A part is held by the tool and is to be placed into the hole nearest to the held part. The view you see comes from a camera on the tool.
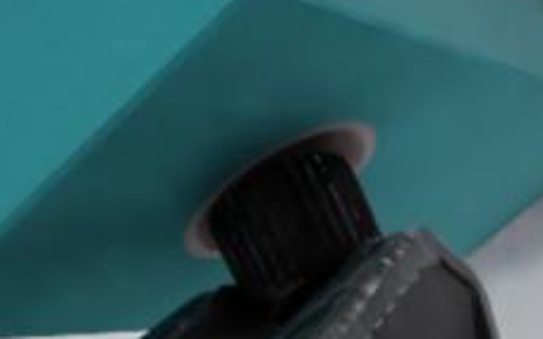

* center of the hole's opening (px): (282, 191)
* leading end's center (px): (277, 192)
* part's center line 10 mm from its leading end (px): (318, 276)
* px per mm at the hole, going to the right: 9.1
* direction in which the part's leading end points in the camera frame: [-0.42, -0.83, 0.37]
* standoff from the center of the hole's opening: 3 mm
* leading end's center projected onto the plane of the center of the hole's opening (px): (261, 167)
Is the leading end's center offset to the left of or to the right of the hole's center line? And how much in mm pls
0 mm
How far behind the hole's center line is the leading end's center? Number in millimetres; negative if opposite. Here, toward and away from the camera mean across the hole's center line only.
-9
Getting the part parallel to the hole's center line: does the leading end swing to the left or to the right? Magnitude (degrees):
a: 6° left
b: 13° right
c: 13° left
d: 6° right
a
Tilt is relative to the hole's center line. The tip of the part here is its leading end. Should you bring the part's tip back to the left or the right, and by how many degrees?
The left, 6°
